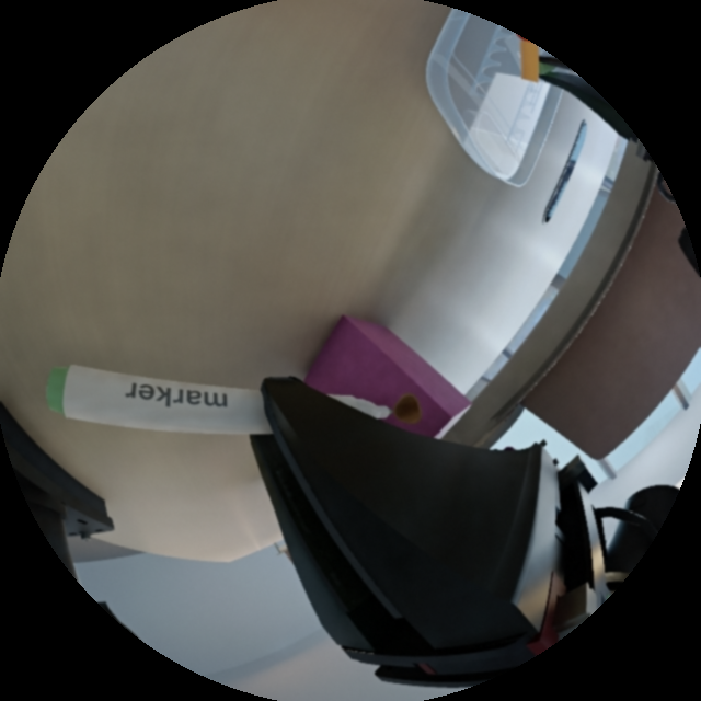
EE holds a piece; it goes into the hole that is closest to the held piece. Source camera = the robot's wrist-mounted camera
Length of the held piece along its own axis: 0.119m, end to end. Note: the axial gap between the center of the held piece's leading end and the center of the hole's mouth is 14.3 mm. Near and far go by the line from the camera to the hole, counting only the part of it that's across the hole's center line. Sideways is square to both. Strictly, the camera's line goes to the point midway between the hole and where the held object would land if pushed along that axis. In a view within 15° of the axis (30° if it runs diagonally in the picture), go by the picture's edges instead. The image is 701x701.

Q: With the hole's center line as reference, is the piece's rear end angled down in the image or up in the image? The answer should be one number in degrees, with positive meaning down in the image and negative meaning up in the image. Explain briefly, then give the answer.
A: Leading end at (391, 411)
50 mm back along its center line: (289, 413)
If it were straight, that would be at (304, 433)
The difference has a component of 23.3 px up in the image
At about 3.38 px/mm, that's 23.3 / 3.38 = 6.9 mm
Its rear end leans asin(6.9 / 50) = 8° that way, so its leading end points down in the image
So: -8
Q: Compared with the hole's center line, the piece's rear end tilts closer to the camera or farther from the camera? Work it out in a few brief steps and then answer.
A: Leading end at (391, 411)
50 mm back along its center line: (289, 413)
If it were straight, that would be at (304, 433)
The difference has a component of 12.3 px farther from the camera
At about 2.09 px/mm, that's 12.3 / 2.09 = 5.9 mm
Its rear end leans asin(5.9 / 50) = 7° that way, so its leading end points closer to the camera
So: Farther
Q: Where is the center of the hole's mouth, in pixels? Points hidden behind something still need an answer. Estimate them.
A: (407, 409)
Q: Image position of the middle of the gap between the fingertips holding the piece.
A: (291, 400)
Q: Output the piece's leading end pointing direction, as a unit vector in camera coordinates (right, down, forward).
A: [0.73, 0.15, 0.66]
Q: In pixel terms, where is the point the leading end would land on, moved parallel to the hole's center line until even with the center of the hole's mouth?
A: (405, 407)
